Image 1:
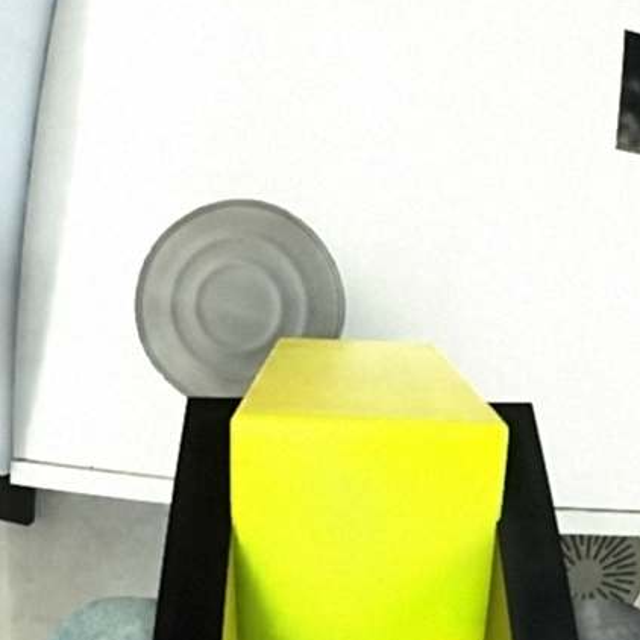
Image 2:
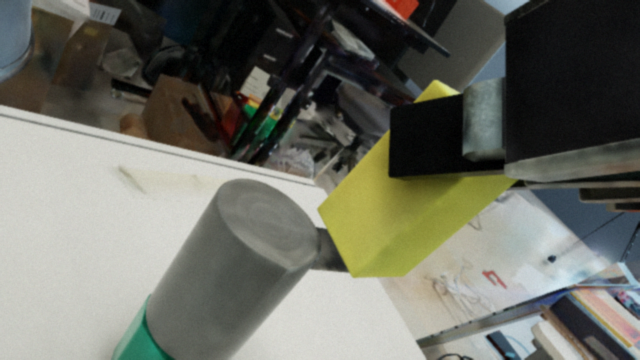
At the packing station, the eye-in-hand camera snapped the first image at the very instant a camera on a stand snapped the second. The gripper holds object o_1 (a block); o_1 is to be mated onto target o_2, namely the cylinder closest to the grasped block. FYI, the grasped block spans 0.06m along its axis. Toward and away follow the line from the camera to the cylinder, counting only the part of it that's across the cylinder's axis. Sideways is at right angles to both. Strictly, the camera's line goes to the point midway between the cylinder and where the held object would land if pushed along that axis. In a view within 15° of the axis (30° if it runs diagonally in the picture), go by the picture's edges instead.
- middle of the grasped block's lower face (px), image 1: (354, 417)
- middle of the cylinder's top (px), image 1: (235, 309)
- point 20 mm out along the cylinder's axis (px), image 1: (219, 311)
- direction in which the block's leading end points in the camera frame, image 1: [0.00, -0.18, 0.98]
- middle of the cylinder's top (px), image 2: (271, 221)
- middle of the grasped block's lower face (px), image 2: (360, 243)
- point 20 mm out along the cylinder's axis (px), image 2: (301, 181)
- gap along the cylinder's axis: 11.4 mm
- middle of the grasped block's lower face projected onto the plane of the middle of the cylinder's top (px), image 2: (341, 263)
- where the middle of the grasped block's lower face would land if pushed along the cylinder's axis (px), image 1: (352, 408)

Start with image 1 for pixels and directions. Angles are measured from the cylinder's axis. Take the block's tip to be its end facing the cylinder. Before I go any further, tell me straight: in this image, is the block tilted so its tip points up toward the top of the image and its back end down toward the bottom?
Yes

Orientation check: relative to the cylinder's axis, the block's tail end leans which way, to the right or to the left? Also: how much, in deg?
0°

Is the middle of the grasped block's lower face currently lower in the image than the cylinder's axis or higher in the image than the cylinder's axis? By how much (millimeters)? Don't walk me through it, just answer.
20.0 mm lower

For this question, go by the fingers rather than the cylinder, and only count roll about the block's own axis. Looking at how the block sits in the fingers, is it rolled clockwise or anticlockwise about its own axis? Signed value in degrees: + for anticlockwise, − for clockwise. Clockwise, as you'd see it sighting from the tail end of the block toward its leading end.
-1

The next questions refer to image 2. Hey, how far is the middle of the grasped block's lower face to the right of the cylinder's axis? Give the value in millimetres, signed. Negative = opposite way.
+29.7
